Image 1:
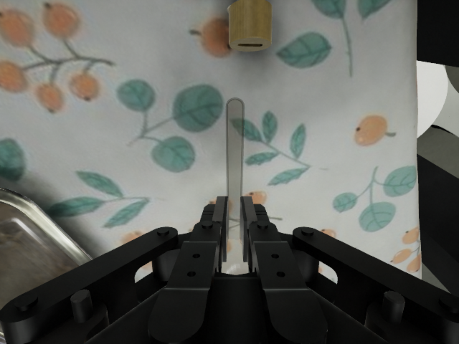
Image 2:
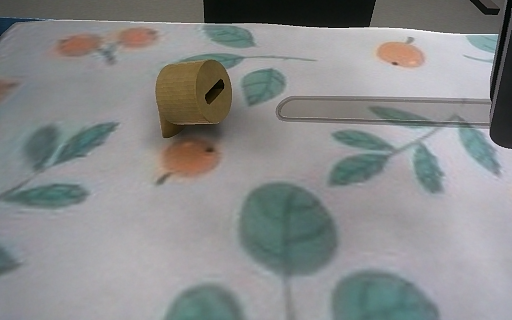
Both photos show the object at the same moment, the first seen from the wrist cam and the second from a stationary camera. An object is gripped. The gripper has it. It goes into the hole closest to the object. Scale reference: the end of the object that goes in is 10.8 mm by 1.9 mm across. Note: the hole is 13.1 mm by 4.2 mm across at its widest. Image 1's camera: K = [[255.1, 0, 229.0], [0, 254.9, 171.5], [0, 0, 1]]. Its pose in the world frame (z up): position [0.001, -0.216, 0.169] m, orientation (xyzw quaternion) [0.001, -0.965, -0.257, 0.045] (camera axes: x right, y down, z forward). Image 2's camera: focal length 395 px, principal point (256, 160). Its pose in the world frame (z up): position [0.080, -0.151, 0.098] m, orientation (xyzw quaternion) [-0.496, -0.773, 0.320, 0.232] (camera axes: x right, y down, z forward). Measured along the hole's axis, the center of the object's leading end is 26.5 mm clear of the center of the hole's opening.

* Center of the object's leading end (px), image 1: (235, 97)
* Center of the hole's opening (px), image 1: (250, 45)
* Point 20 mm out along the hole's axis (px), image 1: (249, 84)
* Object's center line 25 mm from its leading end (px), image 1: (234, 142)
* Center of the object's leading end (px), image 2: (276, 108)
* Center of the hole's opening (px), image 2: (215, 91)
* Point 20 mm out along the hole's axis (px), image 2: (265, 88)
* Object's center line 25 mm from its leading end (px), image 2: (358, 111)
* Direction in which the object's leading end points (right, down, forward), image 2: [-0.89, -0.09, 0.44]
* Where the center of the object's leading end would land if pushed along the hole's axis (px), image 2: (207, 110)
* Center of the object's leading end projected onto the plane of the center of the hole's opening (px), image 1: (235, 46)

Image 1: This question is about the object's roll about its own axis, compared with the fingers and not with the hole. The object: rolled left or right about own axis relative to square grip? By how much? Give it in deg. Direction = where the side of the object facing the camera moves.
7 degrees left

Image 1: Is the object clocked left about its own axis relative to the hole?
Yes

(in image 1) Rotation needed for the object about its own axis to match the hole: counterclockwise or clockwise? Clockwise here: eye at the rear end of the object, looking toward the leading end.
Clockwise

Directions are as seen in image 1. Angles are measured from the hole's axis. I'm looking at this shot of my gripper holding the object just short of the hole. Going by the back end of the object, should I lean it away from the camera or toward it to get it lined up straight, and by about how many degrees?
Toward the camera, 5°

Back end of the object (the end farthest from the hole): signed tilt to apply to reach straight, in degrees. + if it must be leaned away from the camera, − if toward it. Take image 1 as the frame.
-5°

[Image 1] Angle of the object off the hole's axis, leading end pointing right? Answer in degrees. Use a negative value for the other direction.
+1

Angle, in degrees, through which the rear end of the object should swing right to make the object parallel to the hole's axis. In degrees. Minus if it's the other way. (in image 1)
+1

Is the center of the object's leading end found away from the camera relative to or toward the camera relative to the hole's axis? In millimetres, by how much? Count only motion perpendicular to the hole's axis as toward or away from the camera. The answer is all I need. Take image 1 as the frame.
2.0 mm away

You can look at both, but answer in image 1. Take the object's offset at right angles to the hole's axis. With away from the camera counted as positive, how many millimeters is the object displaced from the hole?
2.0 mm
